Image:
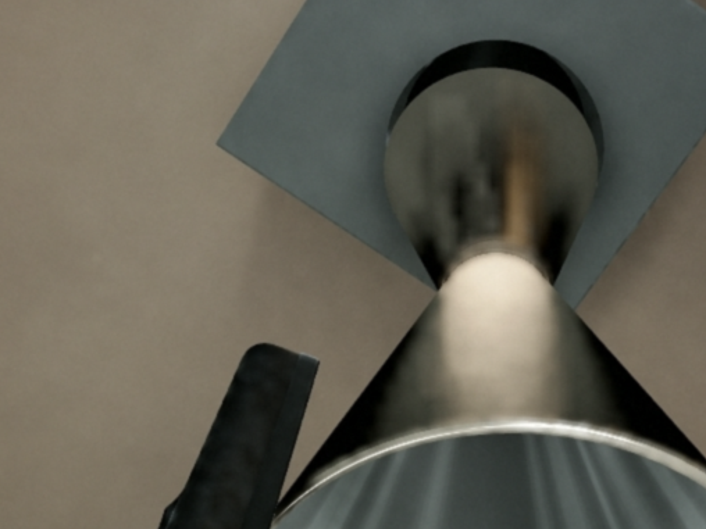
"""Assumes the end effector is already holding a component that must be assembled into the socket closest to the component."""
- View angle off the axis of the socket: 7 deg

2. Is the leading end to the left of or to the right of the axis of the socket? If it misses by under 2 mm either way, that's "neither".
neither

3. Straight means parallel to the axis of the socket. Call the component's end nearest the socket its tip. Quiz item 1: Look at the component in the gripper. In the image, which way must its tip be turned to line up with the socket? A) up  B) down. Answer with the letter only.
B

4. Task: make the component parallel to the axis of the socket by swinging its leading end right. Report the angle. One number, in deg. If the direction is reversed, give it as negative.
1
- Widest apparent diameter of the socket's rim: 218 px
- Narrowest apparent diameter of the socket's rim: 215 px
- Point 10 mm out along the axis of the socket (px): (494, 157)
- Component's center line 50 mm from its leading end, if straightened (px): (491, 223)
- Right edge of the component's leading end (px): (597, 171)
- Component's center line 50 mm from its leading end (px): (495, 293)
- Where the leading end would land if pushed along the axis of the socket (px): (490, 167)
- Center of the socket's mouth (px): (494, 150)
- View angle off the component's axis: 20 deg

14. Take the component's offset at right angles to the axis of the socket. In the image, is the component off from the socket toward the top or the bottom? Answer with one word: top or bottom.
bottom

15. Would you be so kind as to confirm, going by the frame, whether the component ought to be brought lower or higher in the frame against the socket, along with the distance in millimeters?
Higher, 3.4 mm
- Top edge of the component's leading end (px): (491, 66)
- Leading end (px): (490, 171)
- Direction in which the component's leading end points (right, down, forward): [0.03, -0.38, 0.92]
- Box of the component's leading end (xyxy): [384, 67, 597, 267]
